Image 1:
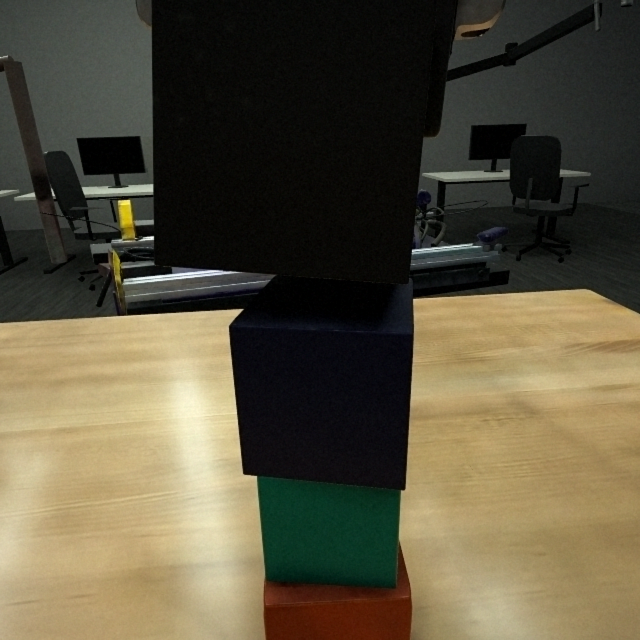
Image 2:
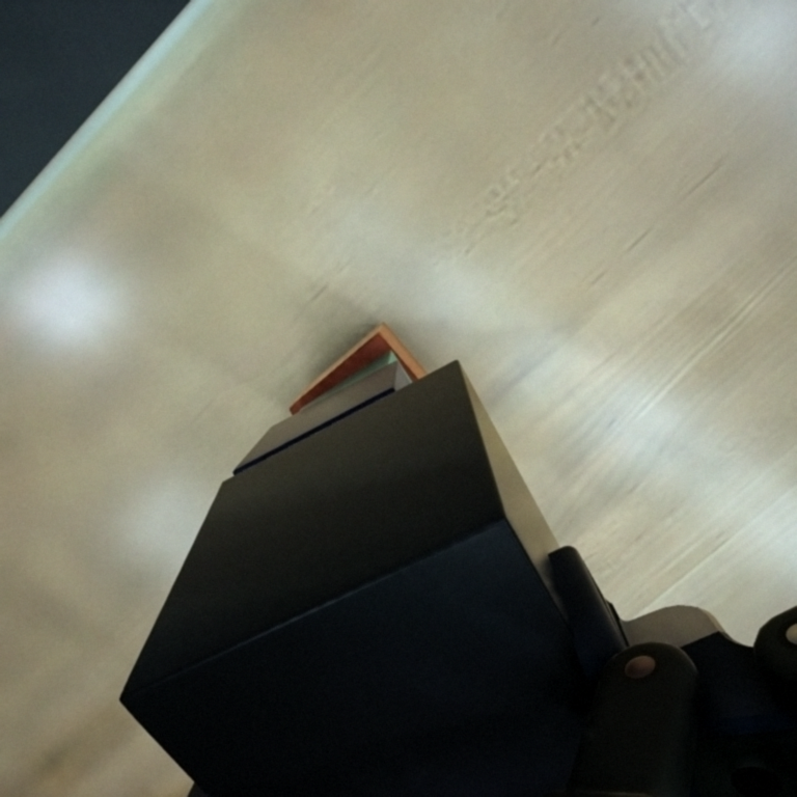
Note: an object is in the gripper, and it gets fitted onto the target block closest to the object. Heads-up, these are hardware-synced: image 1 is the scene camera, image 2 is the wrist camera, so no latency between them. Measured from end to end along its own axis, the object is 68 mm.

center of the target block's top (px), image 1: (331, 298)
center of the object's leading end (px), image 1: (301, 264)
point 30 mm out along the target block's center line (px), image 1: (329, 198)
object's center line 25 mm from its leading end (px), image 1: (305, 183)
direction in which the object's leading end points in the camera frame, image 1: [-0.06, 0.98, 0.21]
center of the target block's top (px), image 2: (356, 508)
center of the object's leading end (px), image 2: (401, 523)
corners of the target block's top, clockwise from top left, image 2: (228, 471), (394, 385), (481, 545), (320, 623)
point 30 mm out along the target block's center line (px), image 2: (344, 556)
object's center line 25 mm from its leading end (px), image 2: (403, 585)
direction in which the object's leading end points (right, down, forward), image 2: [-0.02, -0.37, 0.93]
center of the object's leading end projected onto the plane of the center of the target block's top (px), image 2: (401, 511)
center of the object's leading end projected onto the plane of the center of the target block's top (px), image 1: (302, 290)
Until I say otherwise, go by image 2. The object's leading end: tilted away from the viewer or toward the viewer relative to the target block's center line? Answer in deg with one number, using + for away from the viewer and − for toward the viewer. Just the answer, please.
-10
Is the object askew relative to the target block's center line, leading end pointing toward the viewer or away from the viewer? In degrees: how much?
10° toward
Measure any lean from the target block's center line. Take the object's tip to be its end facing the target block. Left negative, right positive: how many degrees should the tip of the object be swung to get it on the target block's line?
4°
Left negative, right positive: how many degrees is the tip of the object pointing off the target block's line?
-4°
